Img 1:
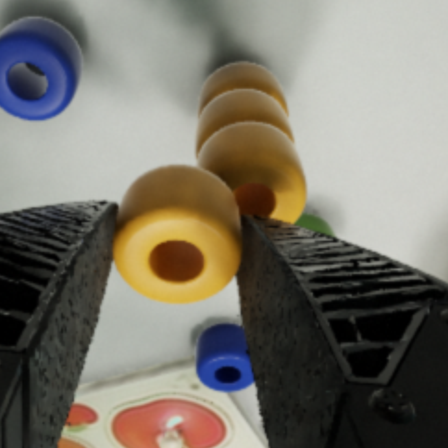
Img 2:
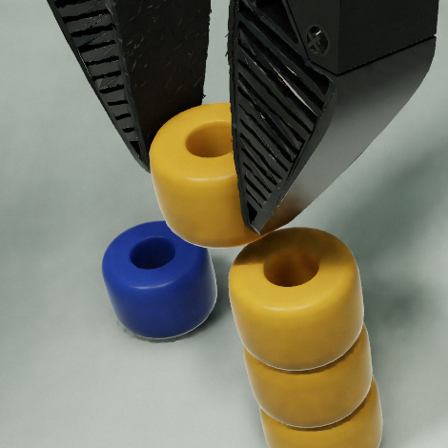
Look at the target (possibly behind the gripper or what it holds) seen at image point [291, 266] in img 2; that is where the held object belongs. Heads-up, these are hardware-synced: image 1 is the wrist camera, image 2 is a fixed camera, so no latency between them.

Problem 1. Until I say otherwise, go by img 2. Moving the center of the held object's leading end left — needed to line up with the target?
no
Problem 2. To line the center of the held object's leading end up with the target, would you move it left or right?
right
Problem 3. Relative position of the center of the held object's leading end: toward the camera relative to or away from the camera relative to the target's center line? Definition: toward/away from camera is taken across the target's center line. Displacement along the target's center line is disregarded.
away
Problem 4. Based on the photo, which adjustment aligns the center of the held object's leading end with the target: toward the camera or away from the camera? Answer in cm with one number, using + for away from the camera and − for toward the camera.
-1.46
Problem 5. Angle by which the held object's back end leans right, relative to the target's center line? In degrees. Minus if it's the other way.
0
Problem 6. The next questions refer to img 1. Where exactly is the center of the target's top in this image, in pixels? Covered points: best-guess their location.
[252, 203]
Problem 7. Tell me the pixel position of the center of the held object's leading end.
[178, 209]
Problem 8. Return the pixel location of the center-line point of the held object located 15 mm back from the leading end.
[176, 249]
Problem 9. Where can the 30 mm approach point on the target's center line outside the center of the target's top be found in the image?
[264, 290]
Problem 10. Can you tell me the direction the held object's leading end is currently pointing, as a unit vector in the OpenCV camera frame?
[0.05, -0.59, 0.81]
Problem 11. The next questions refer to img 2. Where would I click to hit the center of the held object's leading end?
[228, 210]
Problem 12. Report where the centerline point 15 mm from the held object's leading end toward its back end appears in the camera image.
[217, 154]
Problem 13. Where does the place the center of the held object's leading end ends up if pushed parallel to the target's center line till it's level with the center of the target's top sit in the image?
[233, 229]
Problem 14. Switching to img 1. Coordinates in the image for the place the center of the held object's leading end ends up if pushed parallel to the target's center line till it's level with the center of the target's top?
[179, 195]
